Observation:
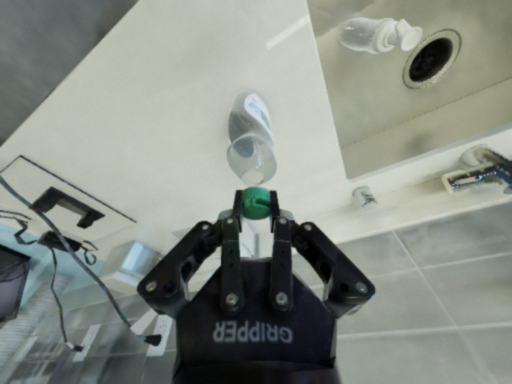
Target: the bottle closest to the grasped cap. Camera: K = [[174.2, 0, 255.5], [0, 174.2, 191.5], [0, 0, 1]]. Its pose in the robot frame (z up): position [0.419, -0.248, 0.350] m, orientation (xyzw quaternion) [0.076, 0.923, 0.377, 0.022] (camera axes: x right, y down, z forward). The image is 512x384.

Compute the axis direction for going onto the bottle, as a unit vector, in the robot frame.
[0.00, 0.00, -1.00]

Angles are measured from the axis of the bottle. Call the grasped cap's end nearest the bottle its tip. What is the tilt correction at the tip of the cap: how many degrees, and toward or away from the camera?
11° away from the camera

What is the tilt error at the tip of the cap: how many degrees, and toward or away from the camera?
11° toward the camera

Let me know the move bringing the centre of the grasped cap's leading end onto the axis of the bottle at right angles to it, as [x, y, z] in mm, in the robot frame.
[2.8, -2.6, 0.0]

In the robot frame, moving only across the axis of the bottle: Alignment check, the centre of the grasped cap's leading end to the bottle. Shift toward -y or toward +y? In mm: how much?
2.6 mm -y

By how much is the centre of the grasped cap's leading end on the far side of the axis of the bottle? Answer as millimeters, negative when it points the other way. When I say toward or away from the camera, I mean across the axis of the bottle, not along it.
2.1

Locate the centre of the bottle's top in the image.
[252, 176]

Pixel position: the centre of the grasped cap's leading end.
[255, 195]

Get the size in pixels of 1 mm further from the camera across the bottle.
0.7

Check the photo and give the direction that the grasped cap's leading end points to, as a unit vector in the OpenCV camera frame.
[0.00, -0.82, 0.57]

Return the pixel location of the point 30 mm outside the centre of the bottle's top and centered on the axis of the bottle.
[252, 196]

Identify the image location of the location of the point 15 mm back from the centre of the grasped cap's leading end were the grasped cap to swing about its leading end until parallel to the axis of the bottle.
[256, 206]

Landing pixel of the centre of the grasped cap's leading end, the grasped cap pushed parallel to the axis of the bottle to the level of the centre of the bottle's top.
[255, 178]
